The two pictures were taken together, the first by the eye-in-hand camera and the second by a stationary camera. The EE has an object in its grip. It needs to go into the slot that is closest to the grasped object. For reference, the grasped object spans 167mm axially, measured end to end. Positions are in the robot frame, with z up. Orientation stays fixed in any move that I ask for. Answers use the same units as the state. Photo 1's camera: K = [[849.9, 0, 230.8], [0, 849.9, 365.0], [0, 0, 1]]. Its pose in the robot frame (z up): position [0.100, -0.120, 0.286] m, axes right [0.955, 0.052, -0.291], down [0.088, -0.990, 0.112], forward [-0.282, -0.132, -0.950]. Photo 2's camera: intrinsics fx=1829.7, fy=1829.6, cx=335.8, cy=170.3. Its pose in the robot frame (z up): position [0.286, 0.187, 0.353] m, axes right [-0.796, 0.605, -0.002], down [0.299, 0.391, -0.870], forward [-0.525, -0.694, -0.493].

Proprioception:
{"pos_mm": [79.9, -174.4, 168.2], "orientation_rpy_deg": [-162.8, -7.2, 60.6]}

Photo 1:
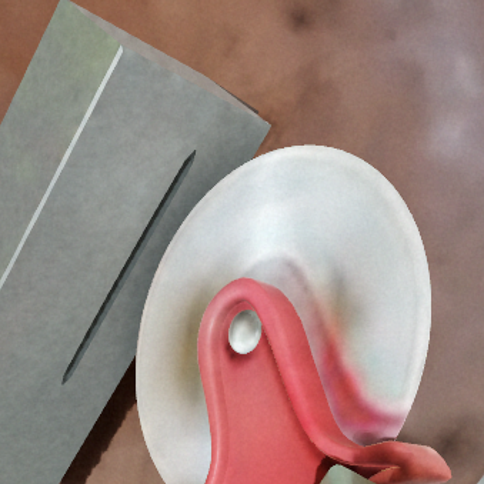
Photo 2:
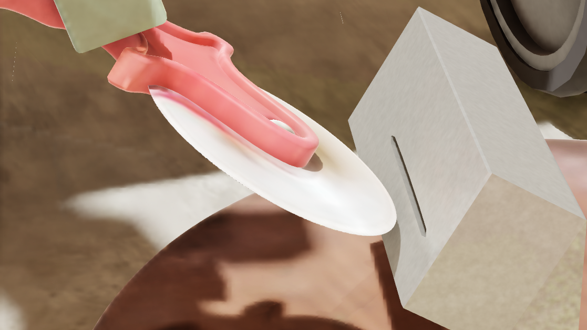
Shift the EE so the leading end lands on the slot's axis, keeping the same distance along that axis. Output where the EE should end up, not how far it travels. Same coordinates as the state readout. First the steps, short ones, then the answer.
Now at [79.9, -174.4, 168.2]
Move by [-8.3, -10.6, 1.9]
x: 79.9 - 8.3 = 71.6
y: -174.4 - 10.6 = -185.0
z: 168.2 + 1.9 = 170.1
Answer: [71.6, -185.0, 170.1]
